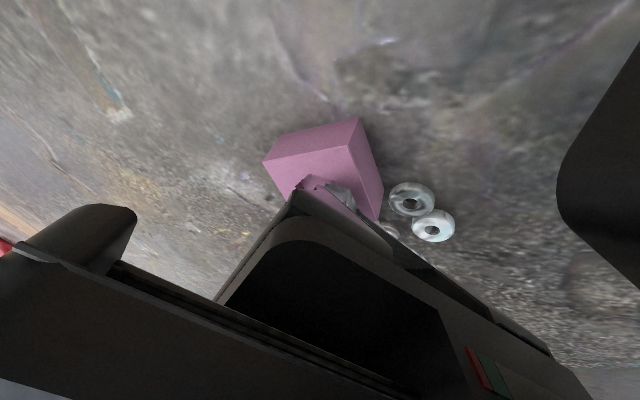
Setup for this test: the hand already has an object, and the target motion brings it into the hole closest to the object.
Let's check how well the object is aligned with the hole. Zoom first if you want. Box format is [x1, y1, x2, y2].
[230, 110, 390, 270]
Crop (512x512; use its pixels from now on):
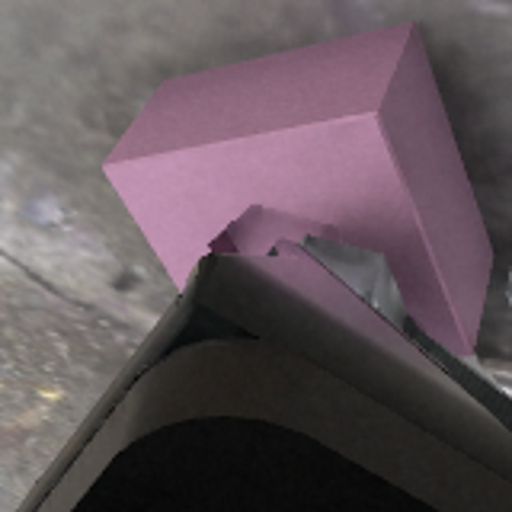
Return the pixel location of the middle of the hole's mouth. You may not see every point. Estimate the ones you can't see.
(286, 268)
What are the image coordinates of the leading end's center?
(335, 290)
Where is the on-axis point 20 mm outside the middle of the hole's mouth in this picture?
(243, 367)
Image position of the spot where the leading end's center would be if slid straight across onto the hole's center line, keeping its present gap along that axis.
(281, 280)
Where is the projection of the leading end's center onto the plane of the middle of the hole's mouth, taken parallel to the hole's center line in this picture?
(340, 277)
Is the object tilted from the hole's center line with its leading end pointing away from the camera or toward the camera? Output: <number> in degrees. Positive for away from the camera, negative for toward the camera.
5
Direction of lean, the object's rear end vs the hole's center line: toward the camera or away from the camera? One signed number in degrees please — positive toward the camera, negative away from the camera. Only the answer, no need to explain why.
5
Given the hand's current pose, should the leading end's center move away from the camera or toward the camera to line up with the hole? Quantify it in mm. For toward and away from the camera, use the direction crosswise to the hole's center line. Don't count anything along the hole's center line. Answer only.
2.5 mm away
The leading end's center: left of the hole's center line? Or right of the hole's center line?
right
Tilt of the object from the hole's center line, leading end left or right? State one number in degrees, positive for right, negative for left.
-1
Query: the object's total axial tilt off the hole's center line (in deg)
5
